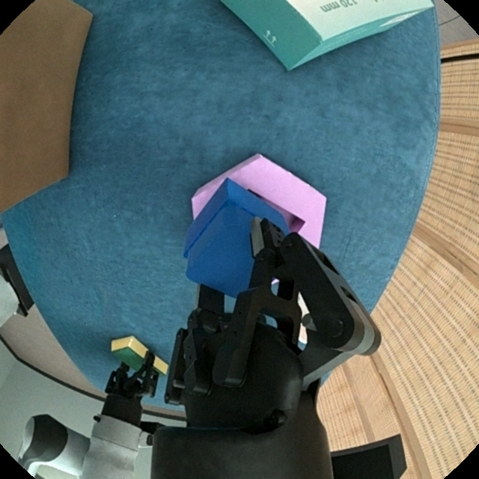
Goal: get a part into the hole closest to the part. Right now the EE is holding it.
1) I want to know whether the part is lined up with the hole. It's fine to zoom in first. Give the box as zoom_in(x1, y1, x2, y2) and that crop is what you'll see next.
zoom_in(160, 100, 410, 350)
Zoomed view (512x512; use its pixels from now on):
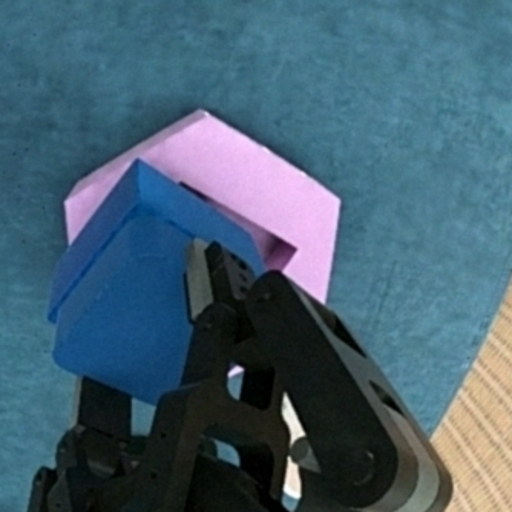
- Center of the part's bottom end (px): (153, 249)
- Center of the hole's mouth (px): (205, 272)
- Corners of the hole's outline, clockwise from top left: (179, 180), (298, 248), (225, 349), (112, 297)
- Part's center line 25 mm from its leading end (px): (156, 283)
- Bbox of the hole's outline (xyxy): [112, 180, 298, 349]
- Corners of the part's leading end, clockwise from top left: (136, 156), (252, 234), (166, 321), (55, 264)
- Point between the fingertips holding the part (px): (153, 319)
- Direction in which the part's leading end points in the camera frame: [-0.07, -0.63, 0.77]
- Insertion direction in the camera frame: [-0.01, -0.46, 0.89]
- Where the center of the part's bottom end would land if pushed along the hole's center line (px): (153, 236)
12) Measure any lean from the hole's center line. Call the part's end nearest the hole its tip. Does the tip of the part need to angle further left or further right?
Further right
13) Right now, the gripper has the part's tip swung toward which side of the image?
Left
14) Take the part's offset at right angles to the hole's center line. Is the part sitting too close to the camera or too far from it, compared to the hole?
Too close
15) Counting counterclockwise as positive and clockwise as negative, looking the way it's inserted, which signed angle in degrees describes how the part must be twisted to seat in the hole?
7.8°
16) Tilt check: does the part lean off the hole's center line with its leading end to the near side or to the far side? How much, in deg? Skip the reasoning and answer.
12.0° to the near side
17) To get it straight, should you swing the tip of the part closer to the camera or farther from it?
farther
